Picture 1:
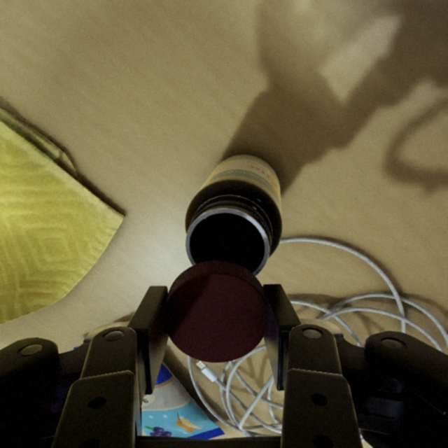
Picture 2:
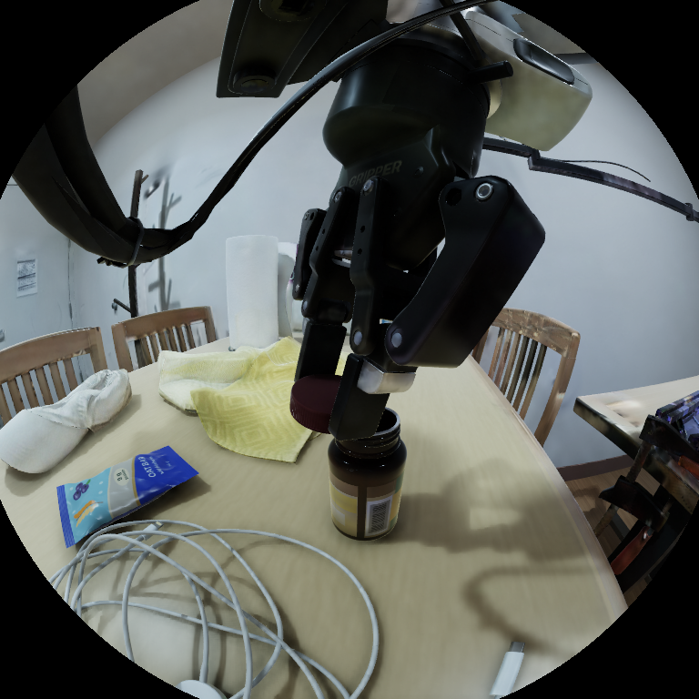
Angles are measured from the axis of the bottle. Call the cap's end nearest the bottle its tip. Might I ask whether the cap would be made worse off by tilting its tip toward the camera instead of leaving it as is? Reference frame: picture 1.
No
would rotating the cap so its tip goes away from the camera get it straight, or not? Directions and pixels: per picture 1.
no
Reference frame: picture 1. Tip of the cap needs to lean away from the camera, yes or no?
No
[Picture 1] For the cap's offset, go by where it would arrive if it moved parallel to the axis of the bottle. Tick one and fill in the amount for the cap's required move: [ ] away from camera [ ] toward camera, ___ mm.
Toward camera, 21.7 mm
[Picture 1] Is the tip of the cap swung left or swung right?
It's swung left.
